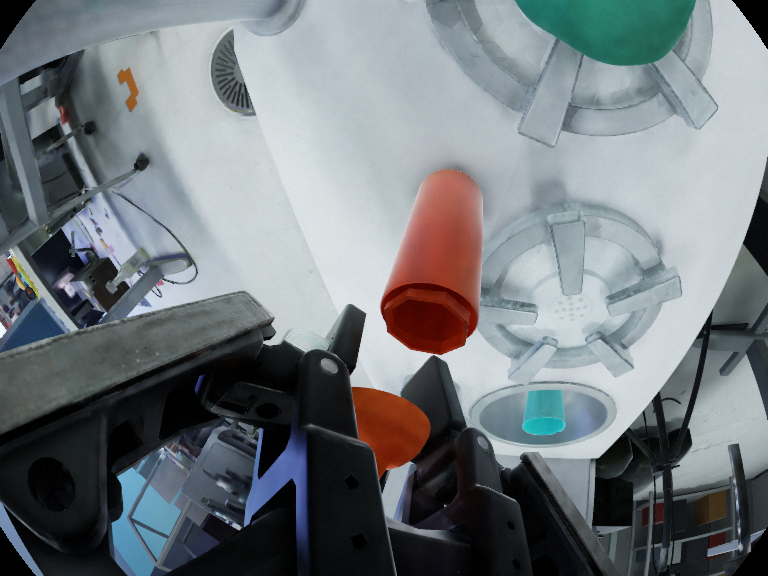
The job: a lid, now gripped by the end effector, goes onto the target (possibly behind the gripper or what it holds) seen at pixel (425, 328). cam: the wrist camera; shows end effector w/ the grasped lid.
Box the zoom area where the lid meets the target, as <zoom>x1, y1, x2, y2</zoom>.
<zoom>300, 220, 530, 450</zoom>
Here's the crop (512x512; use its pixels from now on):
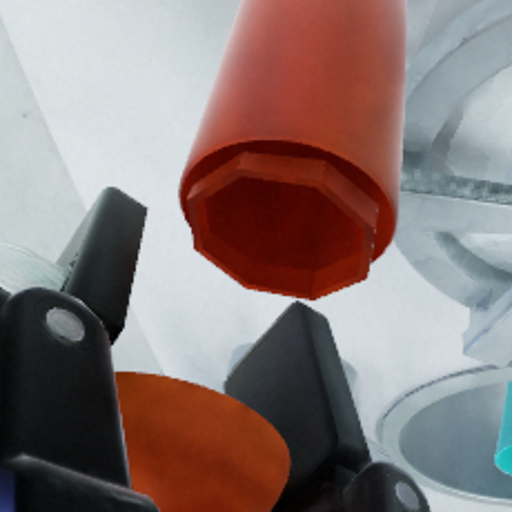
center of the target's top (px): (279,240)
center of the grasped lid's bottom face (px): (158,449)
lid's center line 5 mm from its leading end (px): (150,480)
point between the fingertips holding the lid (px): (189,293)
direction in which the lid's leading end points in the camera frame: [0.18, -0.53, 0.83]
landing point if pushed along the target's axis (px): (226,264)
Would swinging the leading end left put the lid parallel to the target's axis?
no
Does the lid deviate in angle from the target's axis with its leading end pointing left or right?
left
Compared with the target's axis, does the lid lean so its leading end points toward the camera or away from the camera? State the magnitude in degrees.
away, 12°
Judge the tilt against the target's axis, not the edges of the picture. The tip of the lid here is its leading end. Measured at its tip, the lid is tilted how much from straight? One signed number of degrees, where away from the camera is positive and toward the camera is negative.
+12°
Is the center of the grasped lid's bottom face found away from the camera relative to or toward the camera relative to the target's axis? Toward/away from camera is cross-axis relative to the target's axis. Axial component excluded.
away
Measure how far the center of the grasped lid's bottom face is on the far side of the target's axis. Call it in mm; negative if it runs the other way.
+9.8
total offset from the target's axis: 11.8 mm
